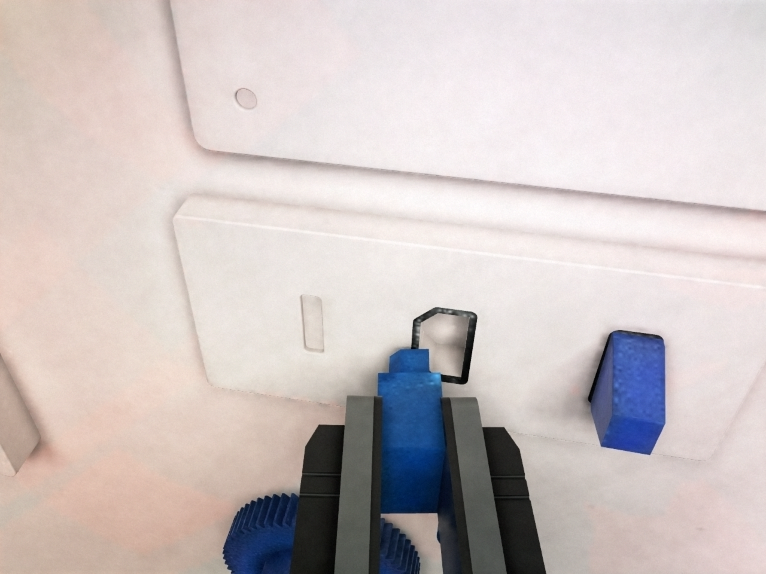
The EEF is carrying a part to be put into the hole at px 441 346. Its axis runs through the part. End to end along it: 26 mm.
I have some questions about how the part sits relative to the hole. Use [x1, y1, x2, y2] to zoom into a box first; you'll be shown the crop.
[260, 284, 550, 574]
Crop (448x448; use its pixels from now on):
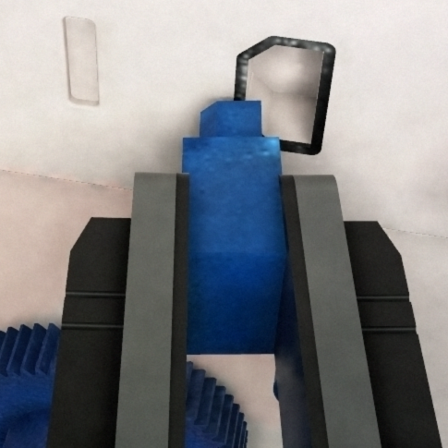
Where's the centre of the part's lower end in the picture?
(228, 142)
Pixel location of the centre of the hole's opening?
(281, 96)
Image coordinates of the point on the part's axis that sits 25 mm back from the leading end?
(233, 296)
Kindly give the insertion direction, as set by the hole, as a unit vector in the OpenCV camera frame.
[0.17, -0.64, 0.75]
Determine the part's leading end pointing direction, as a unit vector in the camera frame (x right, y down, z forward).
[0.00, -0.65, 0.76]
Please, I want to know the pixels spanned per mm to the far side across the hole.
5.2
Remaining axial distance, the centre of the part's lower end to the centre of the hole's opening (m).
0.003 m
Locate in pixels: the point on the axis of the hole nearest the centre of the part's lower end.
(278, 110)
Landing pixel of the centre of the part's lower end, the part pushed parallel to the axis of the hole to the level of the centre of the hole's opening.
(230, 129)
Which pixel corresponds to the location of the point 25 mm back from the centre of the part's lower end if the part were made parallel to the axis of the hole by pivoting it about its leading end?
(197, 294)
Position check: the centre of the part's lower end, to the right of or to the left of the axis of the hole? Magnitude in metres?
Left, 0.006 m
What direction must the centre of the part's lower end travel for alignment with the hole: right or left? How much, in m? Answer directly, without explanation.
Right, 0.006 m
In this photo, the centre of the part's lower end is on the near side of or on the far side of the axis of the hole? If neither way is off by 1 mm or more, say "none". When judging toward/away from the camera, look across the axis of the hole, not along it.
Far side
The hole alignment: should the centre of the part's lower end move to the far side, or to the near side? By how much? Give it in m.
Near side, 0.008 m
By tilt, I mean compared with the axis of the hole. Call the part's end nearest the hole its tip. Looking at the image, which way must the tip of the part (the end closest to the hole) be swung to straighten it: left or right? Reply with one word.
right
